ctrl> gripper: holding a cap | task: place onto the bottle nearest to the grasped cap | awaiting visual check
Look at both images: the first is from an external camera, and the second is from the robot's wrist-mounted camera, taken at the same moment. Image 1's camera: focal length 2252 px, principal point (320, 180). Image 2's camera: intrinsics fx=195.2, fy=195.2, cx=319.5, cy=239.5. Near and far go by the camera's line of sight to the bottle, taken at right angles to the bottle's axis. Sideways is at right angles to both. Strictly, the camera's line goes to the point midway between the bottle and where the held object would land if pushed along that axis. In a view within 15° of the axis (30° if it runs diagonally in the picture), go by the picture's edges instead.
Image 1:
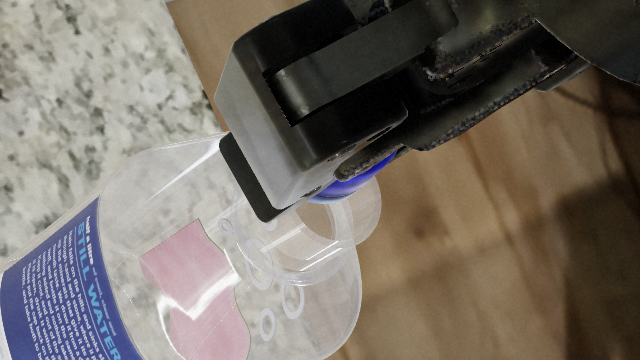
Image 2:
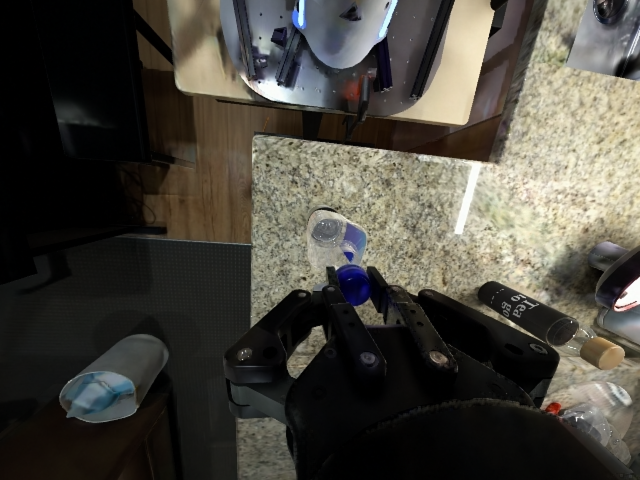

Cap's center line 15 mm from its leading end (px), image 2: (353, 289)
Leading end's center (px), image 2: (349, 279)
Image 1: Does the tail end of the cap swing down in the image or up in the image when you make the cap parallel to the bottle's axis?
Down
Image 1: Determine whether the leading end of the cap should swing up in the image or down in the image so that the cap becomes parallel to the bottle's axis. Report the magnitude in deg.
3.6° up
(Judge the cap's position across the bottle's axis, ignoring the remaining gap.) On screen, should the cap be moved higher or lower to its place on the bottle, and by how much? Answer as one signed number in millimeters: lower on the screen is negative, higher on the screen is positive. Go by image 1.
-12.9 mm
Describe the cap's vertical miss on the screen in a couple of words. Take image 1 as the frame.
Too far up
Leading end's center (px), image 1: (311, 141)
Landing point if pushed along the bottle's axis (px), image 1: (299, 149)
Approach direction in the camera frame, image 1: [-0.45, 0.30, 0.84]
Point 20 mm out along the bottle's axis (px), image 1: (373, 168)
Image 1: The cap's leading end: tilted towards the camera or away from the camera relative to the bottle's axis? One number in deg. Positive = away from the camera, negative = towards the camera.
-2.7
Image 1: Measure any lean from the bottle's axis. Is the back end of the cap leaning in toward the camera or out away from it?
away
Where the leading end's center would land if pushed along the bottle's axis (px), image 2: (348, 276)
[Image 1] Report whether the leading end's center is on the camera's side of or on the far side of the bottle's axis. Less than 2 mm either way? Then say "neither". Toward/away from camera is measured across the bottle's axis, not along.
neither
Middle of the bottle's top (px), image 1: (332, 195)
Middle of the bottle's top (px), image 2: (346, 263)
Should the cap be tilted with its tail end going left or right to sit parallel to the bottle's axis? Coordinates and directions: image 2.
Right
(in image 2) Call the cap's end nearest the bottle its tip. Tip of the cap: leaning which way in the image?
Right
